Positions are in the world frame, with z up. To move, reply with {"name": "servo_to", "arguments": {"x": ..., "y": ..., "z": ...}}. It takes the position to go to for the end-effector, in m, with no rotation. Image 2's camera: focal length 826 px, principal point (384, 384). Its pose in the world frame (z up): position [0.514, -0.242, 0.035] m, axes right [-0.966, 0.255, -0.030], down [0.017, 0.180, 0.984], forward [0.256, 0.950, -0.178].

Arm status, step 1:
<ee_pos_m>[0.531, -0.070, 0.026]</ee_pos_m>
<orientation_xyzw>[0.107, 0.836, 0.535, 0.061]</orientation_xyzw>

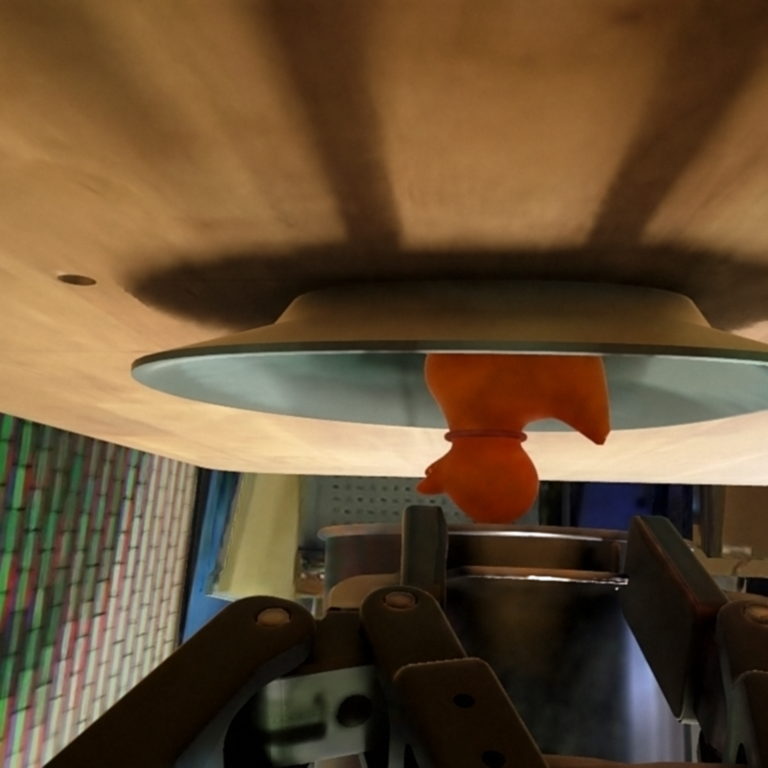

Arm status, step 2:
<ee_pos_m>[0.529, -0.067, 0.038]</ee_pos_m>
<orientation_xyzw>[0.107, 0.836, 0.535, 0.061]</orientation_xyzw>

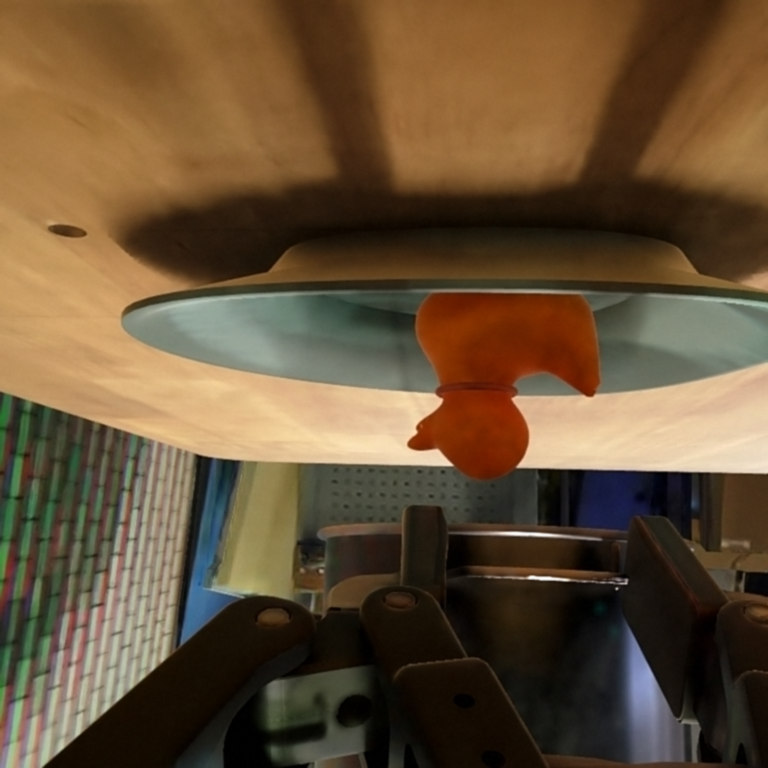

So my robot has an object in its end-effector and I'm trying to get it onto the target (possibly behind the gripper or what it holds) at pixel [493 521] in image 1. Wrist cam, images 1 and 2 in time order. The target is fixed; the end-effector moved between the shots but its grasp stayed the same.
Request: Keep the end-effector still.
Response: {"name": "servo_to", "arguments": {"x": 0.529, "y": -0.067, "z": 0.038}}
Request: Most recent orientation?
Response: [0.107, 0.836, 0.535, 0.061]
